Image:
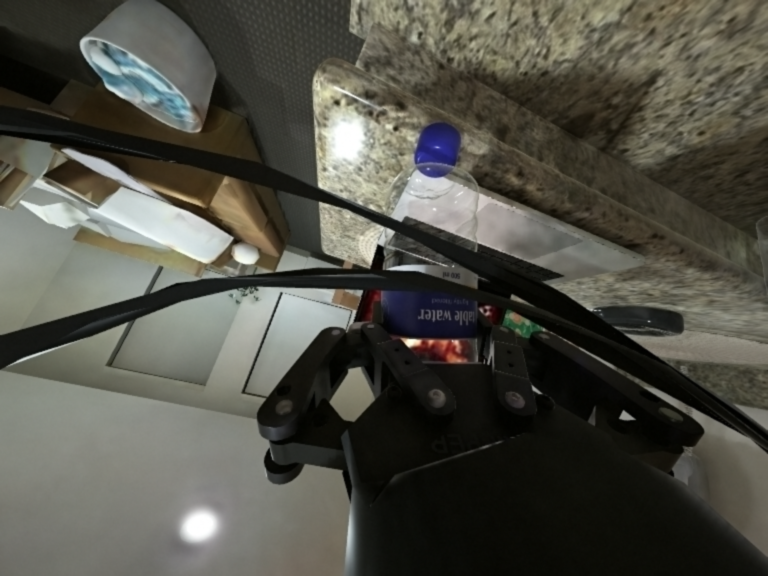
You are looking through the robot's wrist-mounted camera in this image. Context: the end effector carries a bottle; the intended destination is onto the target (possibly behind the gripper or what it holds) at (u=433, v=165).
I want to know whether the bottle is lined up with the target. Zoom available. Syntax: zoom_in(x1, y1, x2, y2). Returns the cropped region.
zoom_in(330, 110, 520, 300)
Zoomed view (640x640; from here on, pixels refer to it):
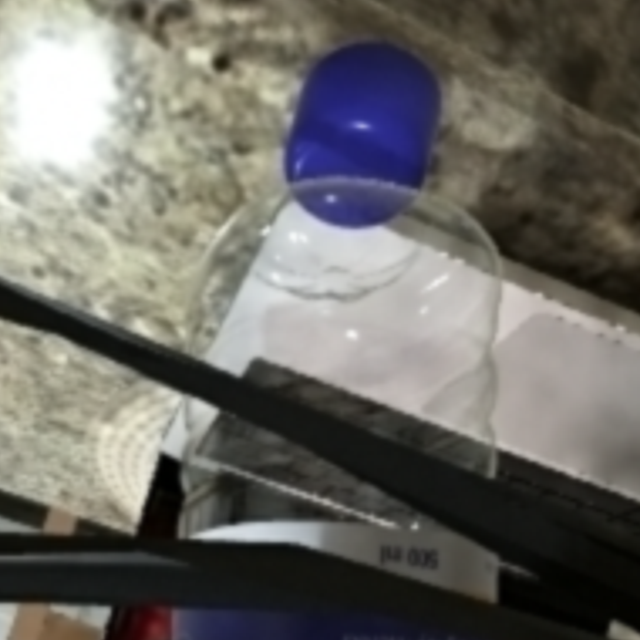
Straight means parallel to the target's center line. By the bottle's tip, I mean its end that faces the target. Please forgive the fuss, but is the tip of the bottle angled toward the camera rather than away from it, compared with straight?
Yes
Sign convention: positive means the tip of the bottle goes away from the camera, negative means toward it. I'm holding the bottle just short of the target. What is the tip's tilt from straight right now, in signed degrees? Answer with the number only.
-10
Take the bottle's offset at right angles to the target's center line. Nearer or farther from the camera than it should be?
farther
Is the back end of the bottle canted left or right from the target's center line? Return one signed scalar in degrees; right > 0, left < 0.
12
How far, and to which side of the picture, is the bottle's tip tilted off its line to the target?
12° to the left
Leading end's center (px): (335, 249)
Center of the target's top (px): (349, 185)
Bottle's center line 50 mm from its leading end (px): (328, 475)
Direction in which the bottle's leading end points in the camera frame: [0.04, -1.00, 0.08]
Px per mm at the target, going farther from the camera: 3.8
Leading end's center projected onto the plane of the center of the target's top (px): (346, 204)
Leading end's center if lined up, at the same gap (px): (337, 230)
